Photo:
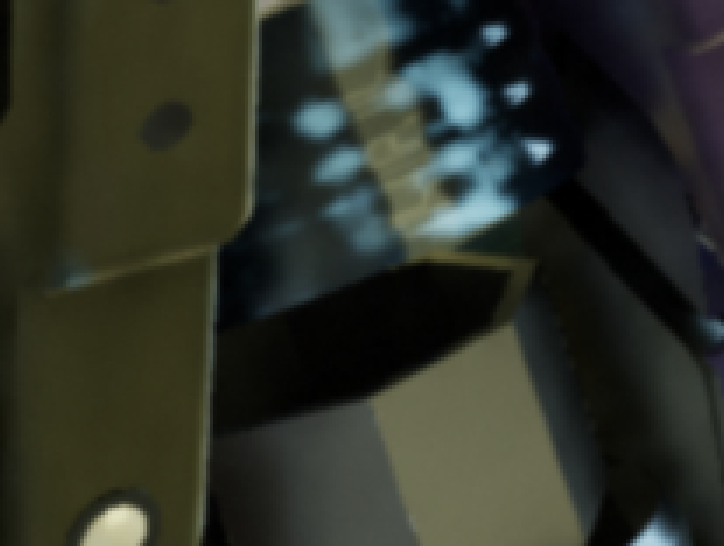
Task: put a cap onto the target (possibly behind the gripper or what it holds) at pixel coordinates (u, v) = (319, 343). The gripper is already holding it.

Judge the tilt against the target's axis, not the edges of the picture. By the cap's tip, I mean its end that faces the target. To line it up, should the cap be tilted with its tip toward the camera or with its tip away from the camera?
Tilt it 10° with its tip away from the camera.
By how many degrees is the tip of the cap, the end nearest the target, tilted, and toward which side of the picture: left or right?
3° to the right
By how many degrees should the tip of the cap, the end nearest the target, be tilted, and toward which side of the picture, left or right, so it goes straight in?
3° to the left
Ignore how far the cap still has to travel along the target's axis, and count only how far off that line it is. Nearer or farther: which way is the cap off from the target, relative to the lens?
Nearer
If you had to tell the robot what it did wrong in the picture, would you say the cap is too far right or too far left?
I'd say it's too far right.
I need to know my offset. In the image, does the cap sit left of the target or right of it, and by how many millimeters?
Right of it, 1.9 mm
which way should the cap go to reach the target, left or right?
left
